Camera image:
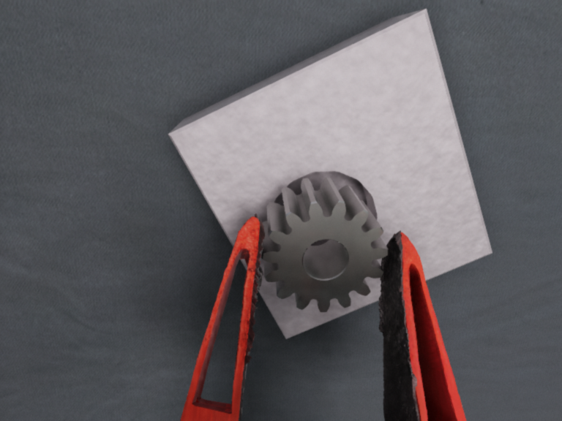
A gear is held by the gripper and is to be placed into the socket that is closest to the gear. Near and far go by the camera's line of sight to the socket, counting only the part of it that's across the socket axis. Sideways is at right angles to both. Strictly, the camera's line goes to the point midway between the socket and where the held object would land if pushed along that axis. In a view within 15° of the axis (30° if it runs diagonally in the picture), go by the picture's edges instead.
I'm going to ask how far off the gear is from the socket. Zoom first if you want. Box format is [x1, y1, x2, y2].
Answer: [170, 100, 430, 360]
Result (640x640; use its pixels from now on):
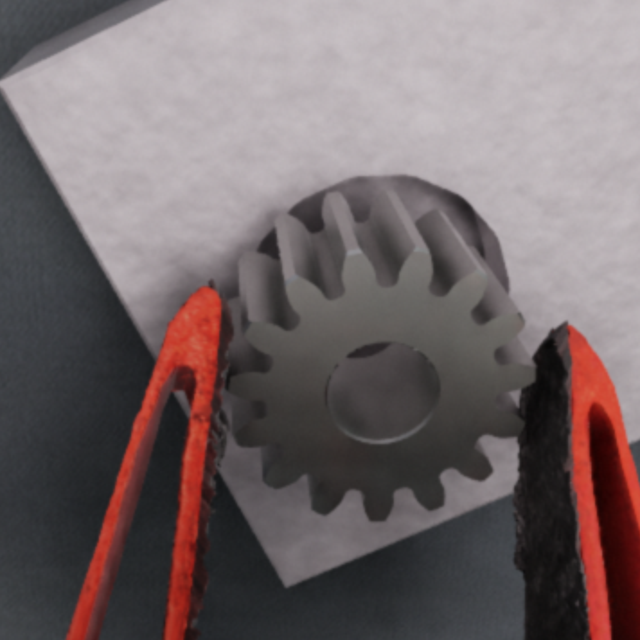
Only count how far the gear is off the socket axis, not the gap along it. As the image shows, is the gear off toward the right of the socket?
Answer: No
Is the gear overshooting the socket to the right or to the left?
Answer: left
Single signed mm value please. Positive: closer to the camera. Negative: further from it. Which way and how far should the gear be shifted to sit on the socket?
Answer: -3.4
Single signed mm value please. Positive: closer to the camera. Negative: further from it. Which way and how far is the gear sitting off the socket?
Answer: 3.4
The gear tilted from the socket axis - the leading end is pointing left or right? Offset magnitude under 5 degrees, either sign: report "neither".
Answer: neither
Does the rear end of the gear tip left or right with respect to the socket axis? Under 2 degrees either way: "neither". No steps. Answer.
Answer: neither
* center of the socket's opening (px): [377, 303]
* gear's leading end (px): [357, 315]
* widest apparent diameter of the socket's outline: 269 px
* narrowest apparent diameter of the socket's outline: 241 px
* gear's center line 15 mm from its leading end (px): [371, 358]
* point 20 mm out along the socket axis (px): [400, 357]
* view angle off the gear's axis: 26.0 degrees
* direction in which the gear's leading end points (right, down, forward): [-0.05, -0.38, 0.92]
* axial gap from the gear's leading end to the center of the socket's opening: 8.3 mm
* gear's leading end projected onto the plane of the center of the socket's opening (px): [349, 294]
